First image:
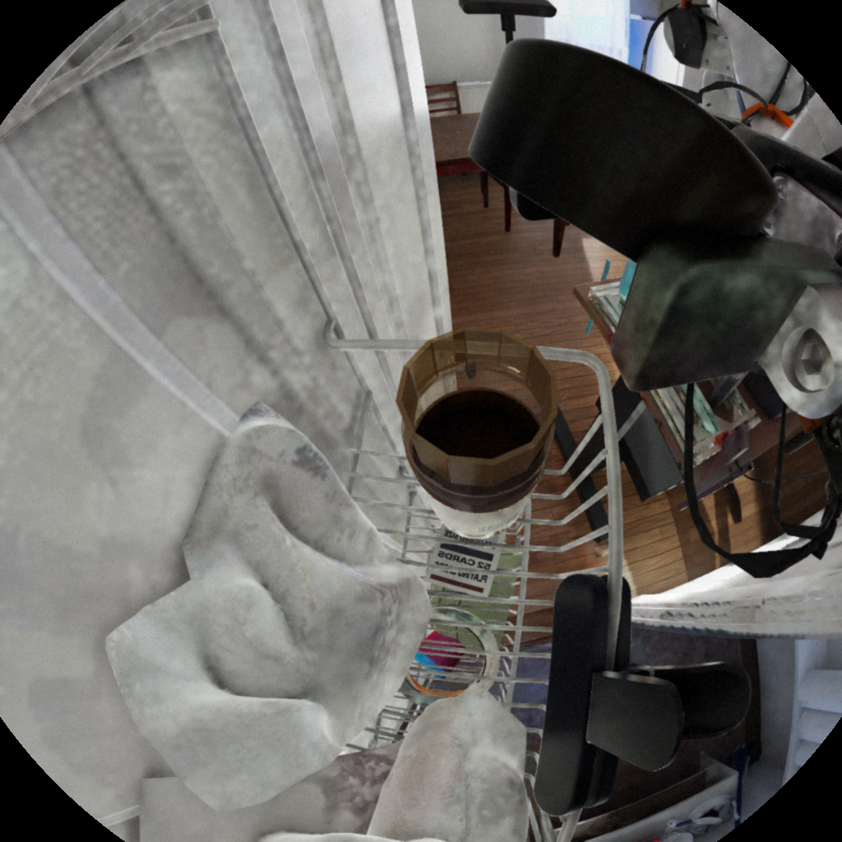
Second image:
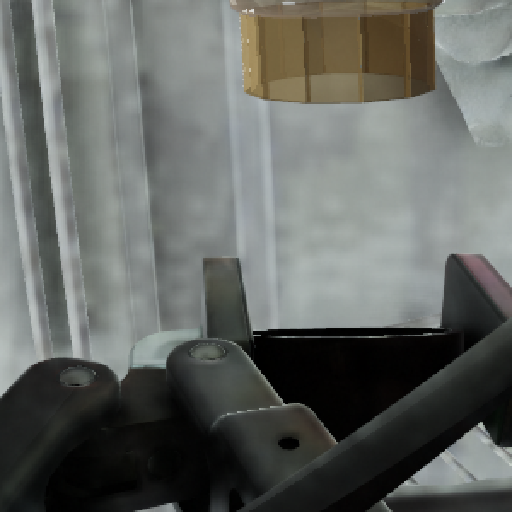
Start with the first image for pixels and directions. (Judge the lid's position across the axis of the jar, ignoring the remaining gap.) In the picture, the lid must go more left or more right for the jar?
More left
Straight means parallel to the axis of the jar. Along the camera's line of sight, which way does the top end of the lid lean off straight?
Away from the camera
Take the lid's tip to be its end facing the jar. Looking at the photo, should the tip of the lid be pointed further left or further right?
It should be pointed further right.
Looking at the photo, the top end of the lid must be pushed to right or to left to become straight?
left
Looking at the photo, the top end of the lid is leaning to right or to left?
right
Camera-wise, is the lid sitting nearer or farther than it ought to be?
farther
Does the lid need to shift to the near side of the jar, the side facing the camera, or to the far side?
near
